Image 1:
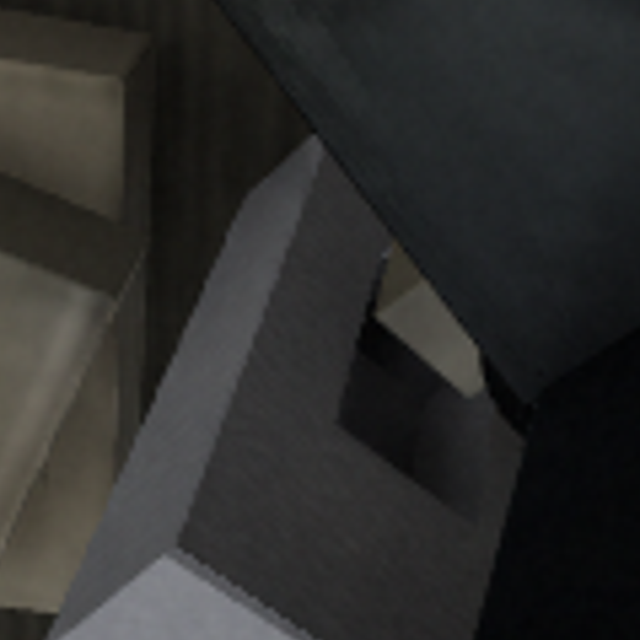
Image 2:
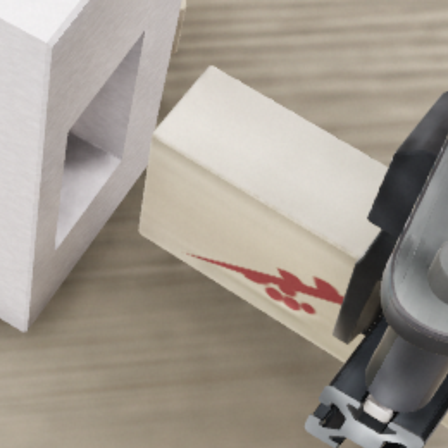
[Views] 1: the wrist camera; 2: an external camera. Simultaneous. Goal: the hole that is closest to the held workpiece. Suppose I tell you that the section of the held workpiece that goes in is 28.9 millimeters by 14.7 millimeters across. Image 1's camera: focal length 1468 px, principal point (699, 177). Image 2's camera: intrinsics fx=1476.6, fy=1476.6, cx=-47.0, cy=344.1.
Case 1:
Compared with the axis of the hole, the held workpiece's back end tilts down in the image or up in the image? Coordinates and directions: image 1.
down
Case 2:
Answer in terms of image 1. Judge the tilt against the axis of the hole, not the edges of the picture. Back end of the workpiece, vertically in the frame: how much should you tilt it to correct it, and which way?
4°, up
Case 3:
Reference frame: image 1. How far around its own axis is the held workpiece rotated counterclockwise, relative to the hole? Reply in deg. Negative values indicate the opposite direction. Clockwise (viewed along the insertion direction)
1
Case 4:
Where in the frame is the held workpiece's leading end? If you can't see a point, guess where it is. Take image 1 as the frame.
(437, 281)
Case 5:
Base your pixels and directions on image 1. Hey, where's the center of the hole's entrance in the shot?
(427, 377)
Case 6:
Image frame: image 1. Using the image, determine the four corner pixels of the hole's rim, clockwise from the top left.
(383, 244), (501, 340), (477, 528), (335, 423)
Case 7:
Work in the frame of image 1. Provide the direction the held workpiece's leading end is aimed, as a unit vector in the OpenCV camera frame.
[-0.79, 0.54, 0.31]
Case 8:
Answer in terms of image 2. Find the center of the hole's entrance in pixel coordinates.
(97, 147)
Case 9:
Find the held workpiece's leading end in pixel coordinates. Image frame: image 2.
(171, 152)
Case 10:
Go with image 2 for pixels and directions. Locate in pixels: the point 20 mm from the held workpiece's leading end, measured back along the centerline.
(284, 221)
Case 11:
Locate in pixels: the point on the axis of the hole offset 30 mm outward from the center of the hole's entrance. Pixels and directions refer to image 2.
(275, 247)
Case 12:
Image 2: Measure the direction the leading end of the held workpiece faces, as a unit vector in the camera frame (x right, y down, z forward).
[-0.79, -0.54, 0.29]
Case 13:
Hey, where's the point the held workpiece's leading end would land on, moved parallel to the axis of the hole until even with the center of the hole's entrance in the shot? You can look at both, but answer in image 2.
(120, 124)
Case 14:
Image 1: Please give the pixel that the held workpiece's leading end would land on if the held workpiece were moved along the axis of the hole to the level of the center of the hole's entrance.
(384, 325)
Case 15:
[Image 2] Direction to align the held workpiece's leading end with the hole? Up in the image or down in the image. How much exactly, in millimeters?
4.6 mm down
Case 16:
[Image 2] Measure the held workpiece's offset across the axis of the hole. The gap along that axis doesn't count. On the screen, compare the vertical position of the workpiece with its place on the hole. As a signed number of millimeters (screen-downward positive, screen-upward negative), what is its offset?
-4.6 mm
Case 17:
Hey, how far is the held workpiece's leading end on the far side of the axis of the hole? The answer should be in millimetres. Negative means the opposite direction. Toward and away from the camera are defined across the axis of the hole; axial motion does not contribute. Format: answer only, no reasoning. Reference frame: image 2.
6.4
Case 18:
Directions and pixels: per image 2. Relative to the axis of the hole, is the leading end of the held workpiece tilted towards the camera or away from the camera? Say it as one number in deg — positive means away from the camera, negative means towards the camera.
3
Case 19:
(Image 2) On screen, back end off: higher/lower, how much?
Lower, 2°
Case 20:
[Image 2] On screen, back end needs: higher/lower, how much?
Higher, 2°
